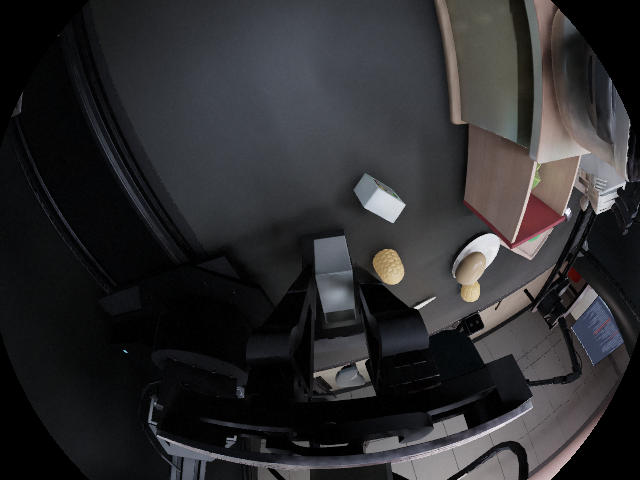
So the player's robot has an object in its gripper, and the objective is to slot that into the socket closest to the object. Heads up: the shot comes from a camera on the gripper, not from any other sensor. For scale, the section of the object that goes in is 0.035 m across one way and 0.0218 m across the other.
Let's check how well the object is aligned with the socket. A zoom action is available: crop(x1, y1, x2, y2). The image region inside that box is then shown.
crop(270, 240, 400, 370)
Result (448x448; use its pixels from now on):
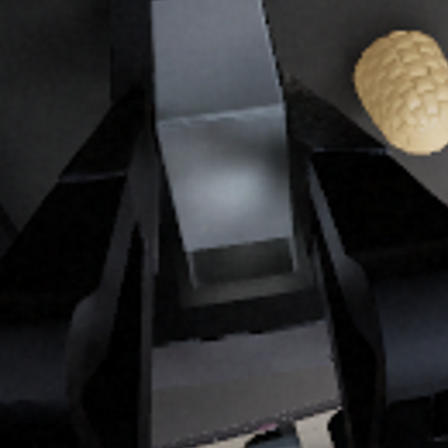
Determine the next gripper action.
Move the object 0.2 cm away from the camera. Then push it straight in.
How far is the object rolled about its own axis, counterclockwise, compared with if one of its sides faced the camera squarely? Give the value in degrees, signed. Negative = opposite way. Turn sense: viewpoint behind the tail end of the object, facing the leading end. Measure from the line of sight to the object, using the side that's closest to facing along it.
-1
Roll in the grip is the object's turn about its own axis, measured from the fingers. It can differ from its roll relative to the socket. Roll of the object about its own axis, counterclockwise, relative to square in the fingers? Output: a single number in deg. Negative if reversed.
1
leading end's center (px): (230, 179)
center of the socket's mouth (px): (235, 211)
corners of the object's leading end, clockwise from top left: (176, 125), (269, 112), (293, 239), (185, 254)
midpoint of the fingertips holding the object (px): (220, 108)
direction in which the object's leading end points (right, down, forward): [0.14, 0.79, 0.59]
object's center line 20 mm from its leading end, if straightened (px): (221, 113)
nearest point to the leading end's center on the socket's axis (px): (230, 173)
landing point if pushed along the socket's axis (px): (235, 217)
